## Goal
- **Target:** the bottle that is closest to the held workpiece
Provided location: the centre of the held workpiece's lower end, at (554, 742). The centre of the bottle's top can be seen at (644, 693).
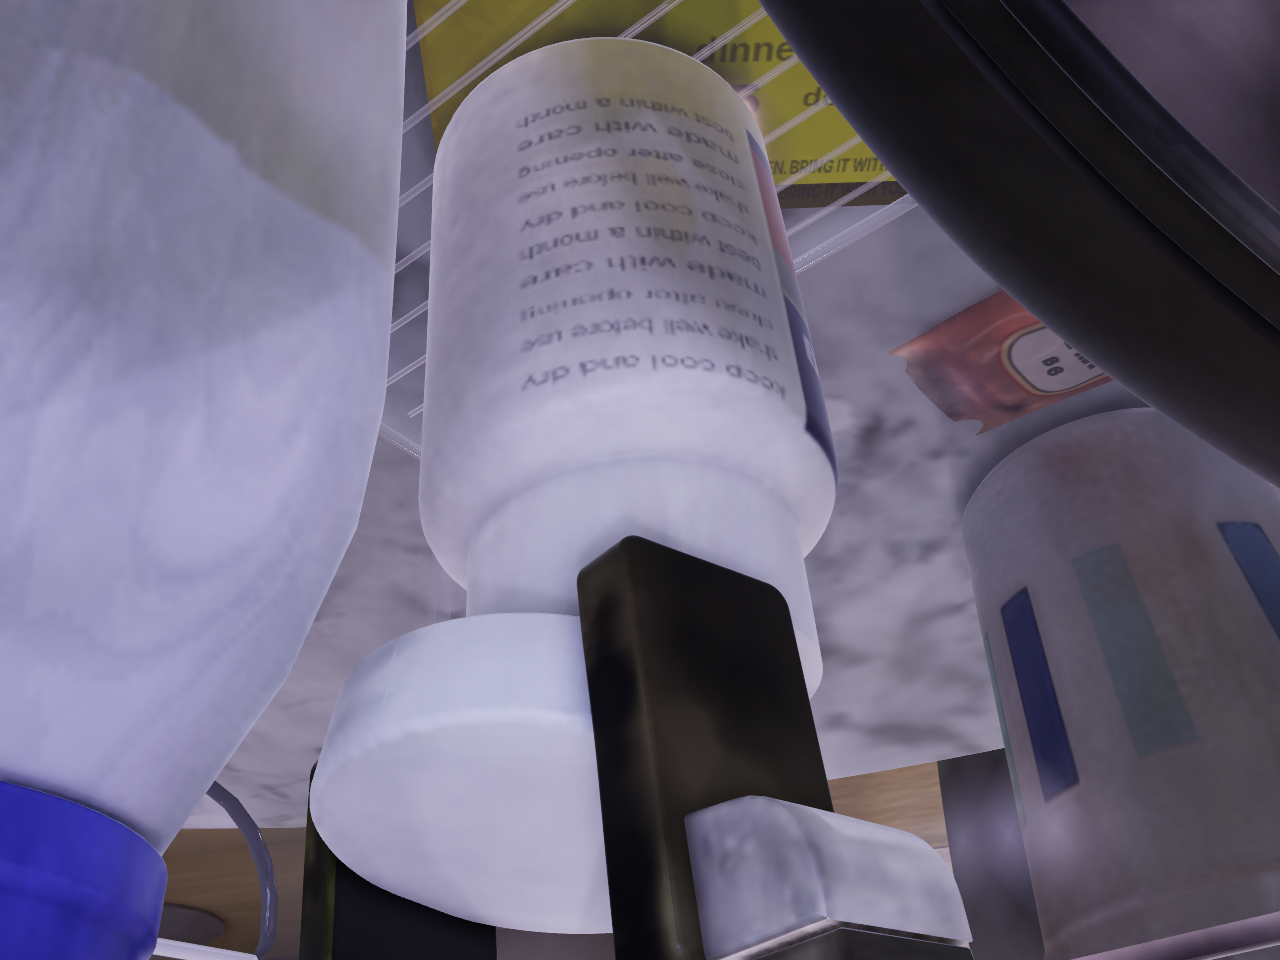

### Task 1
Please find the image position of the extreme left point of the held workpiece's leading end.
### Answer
(340, 733)
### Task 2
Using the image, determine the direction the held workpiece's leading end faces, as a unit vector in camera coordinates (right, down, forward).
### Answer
[0.06, -0.72, 0.69]
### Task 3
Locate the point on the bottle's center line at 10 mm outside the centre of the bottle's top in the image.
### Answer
(652, 777)
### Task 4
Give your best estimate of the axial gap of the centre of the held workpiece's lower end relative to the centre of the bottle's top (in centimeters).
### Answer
0.7
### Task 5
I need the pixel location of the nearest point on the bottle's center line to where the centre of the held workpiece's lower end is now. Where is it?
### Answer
(649, 747)
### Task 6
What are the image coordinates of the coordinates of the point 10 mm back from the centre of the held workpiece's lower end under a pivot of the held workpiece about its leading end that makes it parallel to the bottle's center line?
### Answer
(558, 834)
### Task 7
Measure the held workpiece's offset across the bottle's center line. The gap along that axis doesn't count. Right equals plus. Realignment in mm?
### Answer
10 mm
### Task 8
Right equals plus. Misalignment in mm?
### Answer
-10 mm
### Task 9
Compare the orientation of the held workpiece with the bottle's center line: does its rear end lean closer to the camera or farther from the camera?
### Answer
closer
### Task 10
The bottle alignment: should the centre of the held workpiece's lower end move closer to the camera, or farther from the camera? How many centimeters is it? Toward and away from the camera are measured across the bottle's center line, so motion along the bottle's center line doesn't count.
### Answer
0.3 cm farther
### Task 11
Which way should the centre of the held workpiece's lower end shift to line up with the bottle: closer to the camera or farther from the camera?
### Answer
farther
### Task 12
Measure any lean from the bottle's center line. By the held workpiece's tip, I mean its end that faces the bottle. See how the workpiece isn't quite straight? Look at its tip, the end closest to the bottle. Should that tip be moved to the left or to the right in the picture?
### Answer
Left
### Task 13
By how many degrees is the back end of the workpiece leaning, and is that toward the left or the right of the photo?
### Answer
8°, toward the left.
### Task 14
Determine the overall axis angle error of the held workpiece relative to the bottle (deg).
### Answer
11
